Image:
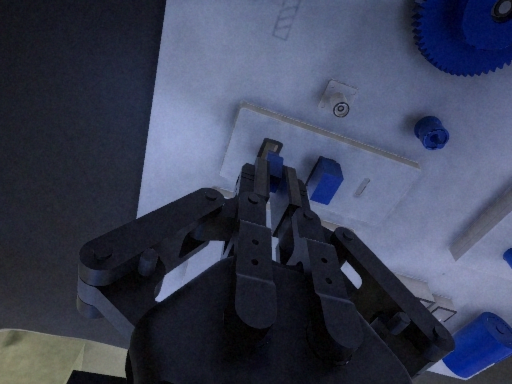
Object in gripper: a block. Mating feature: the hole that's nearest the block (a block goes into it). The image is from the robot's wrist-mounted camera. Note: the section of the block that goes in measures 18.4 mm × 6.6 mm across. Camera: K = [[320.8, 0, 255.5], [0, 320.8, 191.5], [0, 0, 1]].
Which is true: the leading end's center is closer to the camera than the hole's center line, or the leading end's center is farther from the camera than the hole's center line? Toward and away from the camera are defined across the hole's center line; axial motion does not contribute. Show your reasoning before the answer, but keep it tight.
Leading end at (268, 164), hole at (267, 156)
Gap along the axis ≈ 4.6 mm
Pushed straight in, it lands at (268, 160)
Its miss has a component of 3.9 px farther from the camera
Scale that way ≈ 1.39 px/mm
Offset = 3.9 / 1.39 = 2.8 mm
Answer: farther
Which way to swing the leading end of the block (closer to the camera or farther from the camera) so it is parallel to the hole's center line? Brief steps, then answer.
If it were straight, the block would be seen about 32° from end-on
It's seen about 23° from end-on
Its back end leans 32 - 23 = 9° closer to the camera, so its leading end points farther from the camera
Answer: closer
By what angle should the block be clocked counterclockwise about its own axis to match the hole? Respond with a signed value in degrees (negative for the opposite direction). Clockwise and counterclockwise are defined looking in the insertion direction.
0
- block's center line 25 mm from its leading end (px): (270, 182)
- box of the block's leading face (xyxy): [258, 149, 278, 179]
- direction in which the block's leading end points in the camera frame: [-0.02, -0.46, 0.89]
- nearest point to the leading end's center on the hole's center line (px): (267, 160)
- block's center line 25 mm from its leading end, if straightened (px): (266, 189)
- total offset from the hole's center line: 3.0 mm
